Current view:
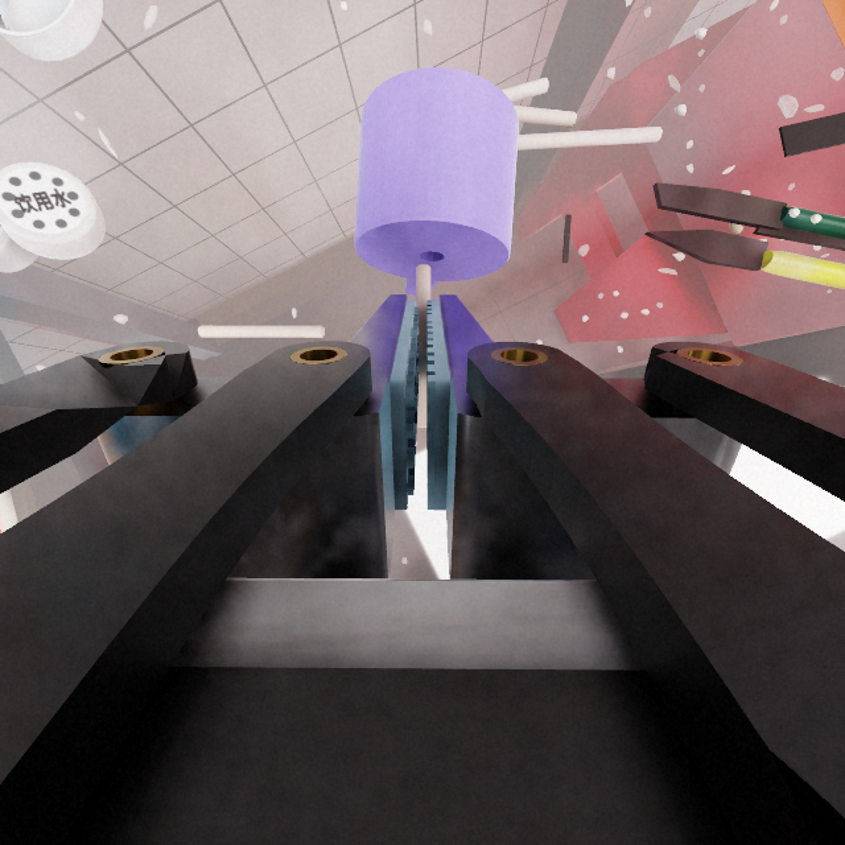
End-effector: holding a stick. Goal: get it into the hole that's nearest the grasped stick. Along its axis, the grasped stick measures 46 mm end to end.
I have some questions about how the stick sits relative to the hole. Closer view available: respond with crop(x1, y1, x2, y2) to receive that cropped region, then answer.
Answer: crop(360, 220, 510, 370)
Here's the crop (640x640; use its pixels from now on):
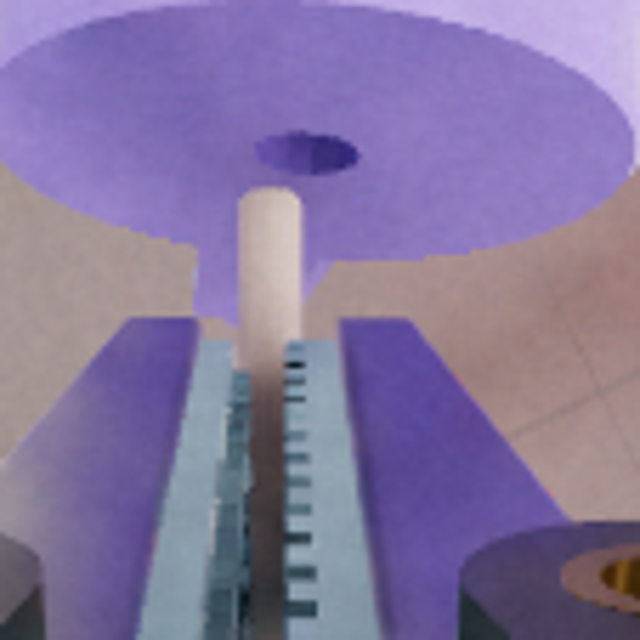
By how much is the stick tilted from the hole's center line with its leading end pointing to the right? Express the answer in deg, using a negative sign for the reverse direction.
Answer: -3
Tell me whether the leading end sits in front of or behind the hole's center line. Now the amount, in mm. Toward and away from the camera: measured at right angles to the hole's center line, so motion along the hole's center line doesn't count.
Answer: Behind, 3.3 mm
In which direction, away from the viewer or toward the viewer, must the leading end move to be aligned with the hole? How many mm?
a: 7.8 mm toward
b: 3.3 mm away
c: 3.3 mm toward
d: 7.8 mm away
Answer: c
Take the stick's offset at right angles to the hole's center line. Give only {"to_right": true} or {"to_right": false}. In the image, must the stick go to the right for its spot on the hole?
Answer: {"to_right": true}
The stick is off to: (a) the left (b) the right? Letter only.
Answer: a
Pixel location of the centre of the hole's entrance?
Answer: (306, 154)
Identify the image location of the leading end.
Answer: (270, 195)
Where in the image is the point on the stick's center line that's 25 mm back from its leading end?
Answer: (269, 572)
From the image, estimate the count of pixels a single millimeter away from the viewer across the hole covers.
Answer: 6.0
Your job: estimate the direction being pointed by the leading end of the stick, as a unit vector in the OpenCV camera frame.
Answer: [0.00, -1.00, 0.01]
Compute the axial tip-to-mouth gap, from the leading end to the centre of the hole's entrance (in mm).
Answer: 1.6 mm
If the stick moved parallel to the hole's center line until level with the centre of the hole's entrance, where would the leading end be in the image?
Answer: (271, 171)
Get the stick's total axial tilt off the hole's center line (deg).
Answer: 4°
